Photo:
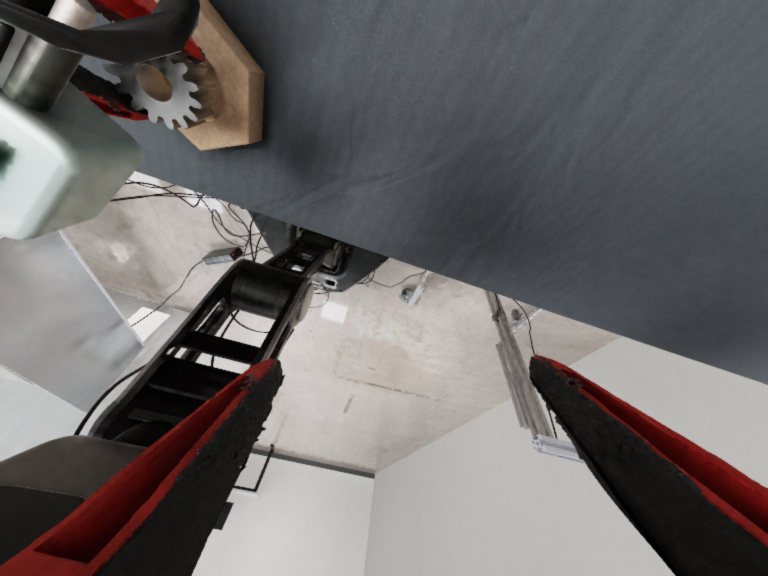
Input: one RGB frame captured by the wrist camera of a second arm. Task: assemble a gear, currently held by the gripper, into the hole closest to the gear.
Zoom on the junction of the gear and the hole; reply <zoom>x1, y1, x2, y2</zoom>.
<zoom>90, 0, 270, 180</zoom>
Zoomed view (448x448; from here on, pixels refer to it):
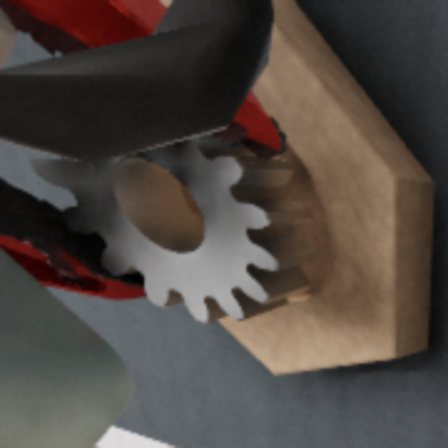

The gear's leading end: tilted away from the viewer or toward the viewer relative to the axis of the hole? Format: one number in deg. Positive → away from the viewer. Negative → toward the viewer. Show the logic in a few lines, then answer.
If it were straight, the gear would be seen about 41° from end-on
It's seen about 26° from end-on
Its back end leans 41 - 26 = 15° toward the viewer, so its leading end points away from the viewer
=> 15

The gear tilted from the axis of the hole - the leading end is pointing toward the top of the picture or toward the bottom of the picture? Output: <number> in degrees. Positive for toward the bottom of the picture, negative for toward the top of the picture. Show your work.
Leading end at [219, 203]
20 mm back along its center line: [174, 206]
If it were straight, that would be at [148, 199]
The difference has a component of 5.8 px toward the bottom of the picture
At about 6.66 px/mm, that's 5.8 / 6.66 = 0.9 mm
Its back end leans asin(0.9 / 20) = 3° that way, so its leading end points toward the top of the picture
=> -3

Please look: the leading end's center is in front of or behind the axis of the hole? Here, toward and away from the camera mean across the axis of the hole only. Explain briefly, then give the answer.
Leading end at [219, 203], hole at [252, 205]
Gap along the axis ≈ 20.3 mm
Pushed straight in, it lands at [278, 206]
Its miss has a component of 25.9 px toward the viewer
Scale that way ≈ 3.39 px/mm
Offset = 25.9 / 3.39 = 7.6 mm
=> in front

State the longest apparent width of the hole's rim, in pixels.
235 px

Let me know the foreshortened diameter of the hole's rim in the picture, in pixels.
125 px

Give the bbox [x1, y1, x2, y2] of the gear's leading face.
[105, 76, 319, 306]

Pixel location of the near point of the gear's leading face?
[311, 207]

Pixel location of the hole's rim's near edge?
[325, 209]

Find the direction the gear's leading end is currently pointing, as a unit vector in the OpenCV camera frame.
[-0.14, -0.69, 0.71]
